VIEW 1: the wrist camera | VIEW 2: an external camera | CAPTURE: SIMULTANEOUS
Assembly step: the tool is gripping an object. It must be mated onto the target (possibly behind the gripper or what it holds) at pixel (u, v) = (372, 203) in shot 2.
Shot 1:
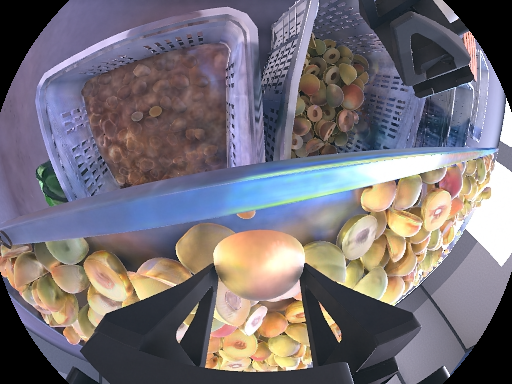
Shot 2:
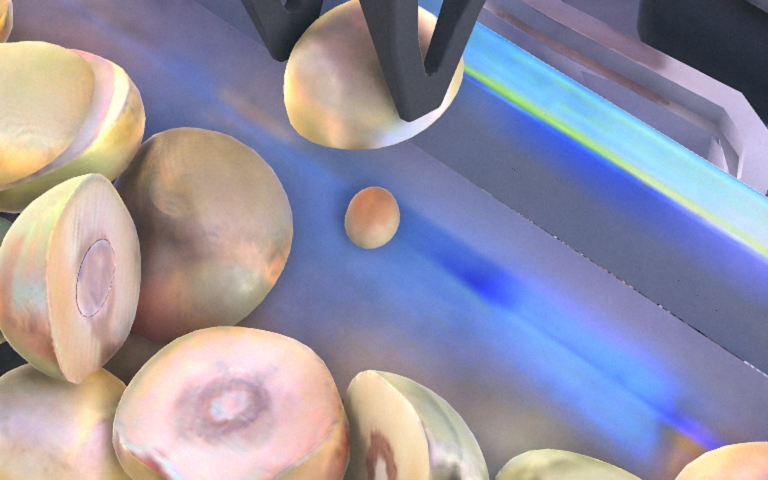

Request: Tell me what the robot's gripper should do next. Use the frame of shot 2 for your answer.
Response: Tilt the object's back end 14° to the right and 6° toward the viewer, pivoting on its leading end. Move the object 4.9 mm toward the viewer. Then push it straight on.
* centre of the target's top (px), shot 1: (246, 213)
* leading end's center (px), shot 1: (259, 258)
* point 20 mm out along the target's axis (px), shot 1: (251, 229)
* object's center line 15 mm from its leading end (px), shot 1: (259, 280)
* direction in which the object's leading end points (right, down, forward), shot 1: [0.00, -0.60, 0.80]
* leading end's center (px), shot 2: (374, 85)
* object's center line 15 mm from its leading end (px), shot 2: (362, 49)
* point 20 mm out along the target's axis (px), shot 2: (371, 164)
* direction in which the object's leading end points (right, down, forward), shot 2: [0.24, 0.65, 0.72]
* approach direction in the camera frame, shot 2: [0.01, 0.59, 0.80]
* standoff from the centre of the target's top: 52.3 mm
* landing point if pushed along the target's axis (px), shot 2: (376, 191)
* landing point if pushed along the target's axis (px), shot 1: (243, 209)
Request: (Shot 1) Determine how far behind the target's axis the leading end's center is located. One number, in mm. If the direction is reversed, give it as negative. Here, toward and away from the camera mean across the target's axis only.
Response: -4.9
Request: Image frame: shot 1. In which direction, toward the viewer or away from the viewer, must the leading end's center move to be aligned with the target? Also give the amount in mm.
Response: 4.9 mm away
